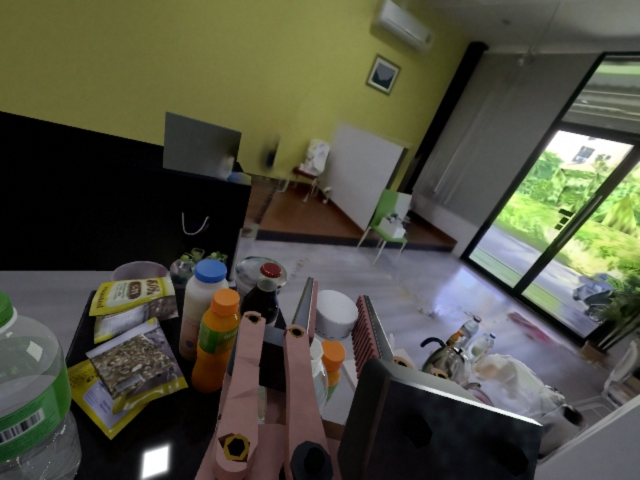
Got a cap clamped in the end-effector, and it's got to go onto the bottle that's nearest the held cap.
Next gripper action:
Move the cap 5.8 mm to the left and 5.3 mm away from the viewer. Then slide it straight on.
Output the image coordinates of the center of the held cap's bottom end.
(328, 322)
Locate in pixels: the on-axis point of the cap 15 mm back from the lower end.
(336, 305)
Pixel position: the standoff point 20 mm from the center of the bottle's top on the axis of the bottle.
(316, 328)
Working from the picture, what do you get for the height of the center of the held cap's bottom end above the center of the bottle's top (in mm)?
35.1 mm
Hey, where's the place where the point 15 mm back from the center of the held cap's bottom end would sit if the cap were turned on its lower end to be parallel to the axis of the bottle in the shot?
(336, 305)
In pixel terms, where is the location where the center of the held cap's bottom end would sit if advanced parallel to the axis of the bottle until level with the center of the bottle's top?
(312, 356)
